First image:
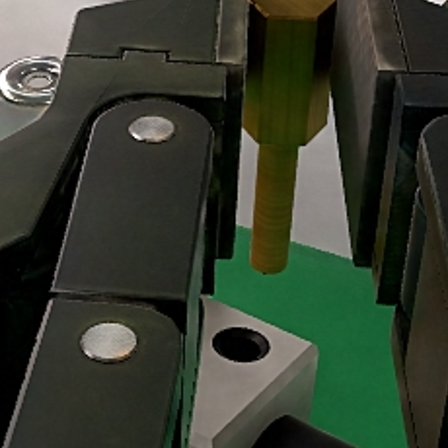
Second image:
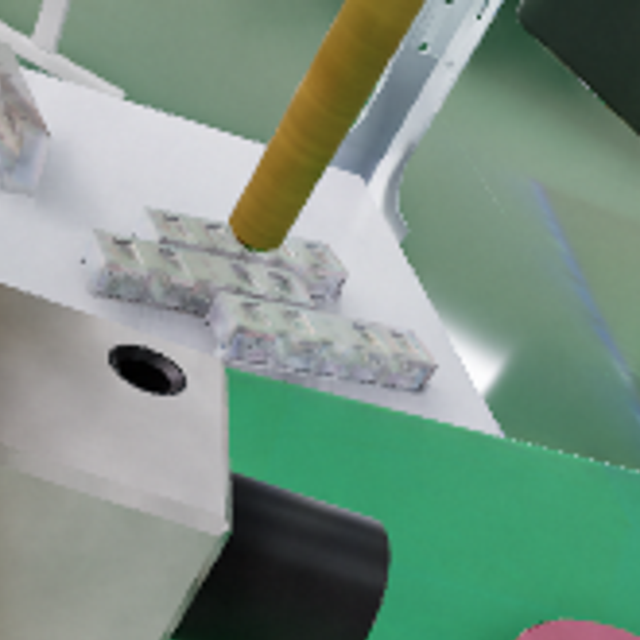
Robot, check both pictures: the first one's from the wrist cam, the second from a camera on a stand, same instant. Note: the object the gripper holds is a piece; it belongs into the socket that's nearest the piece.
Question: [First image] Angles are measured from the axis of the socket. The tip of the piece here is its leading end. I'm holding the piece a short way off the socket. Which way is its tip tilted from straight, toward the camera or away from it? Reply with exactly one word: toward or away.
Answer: away
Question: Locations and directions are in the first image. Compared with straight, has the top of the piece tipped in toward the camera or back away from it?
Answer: It has tipped 7 degrees in toward the camera.
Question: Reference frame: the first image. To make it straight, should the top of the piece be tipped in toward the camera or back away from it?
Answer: It should be tipped 7 degrees back away from the camera.
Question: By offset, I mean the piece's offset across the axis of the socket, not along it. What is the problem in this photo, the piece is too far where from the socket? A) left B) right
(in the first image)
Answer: B
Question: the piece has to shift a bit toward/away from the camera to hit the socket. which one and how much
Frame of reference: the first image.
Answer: away, 2.5 mm
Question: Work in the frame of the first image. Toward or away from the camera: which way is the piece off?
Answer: Toward the camera
